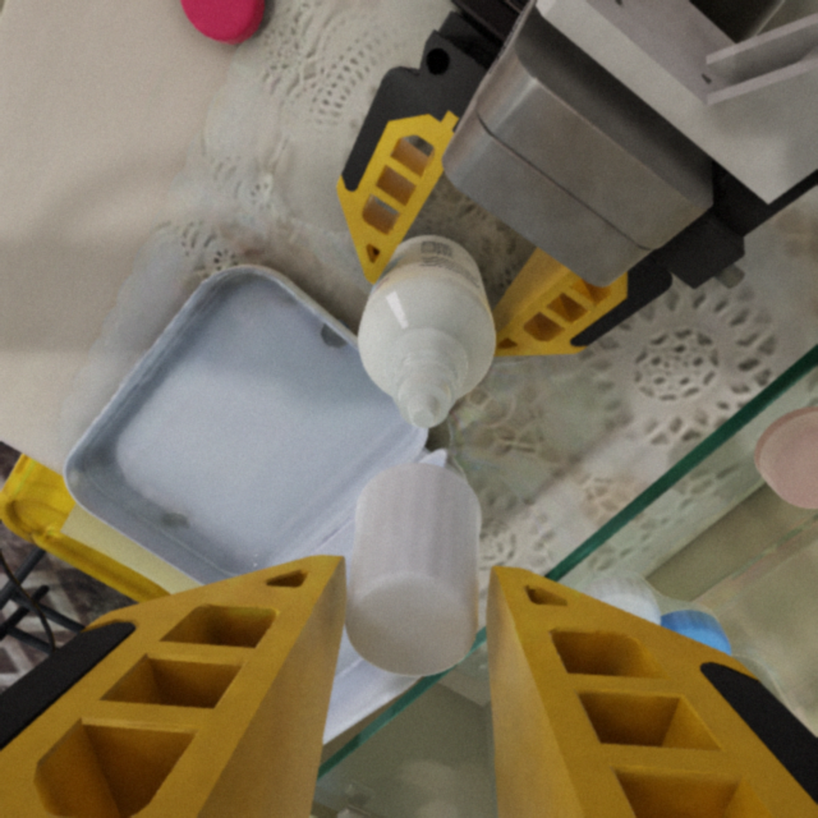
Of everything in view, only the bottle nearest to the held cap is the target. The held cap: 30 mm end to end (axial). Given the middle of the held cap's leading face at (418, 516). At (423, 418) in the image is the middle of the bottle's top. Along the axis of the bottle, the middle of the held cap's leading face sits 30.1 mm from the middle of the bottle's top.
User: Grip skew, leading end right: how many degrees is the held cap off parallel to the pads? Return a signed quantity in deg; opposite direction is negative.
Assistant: 0
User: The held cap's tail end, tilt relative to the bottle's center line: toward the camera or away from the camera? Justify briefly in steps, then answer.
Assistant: If it were straight, the held cap would be seen about 38° from end-on
It's seen about 34° from end-on
Its tail end leans 38 - 34 = 4° toward the camera, so its leading end points away from the camera
Answer: toward
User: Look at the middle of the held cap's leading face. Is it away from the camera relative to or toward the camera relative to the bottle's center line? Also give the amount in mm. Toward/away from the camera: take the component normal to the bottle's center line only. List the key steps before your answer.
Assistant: Leading end at (418, 516), bottle at (423, 418)
Gap along the axis ≈ 30.1 mm
Pushed straight on, it lands at (423, 439)
Its miss has a component of 21.0 px away from the camera
Scale that way ≈ 3.58 px/mm
Offset = 21.0 / 3.58 = 5.9 mm
Answer: 5.9 mm away
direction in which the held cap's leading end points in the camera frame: [0.06, -0.39, 0.92]
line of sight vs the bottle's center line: 28 degrees
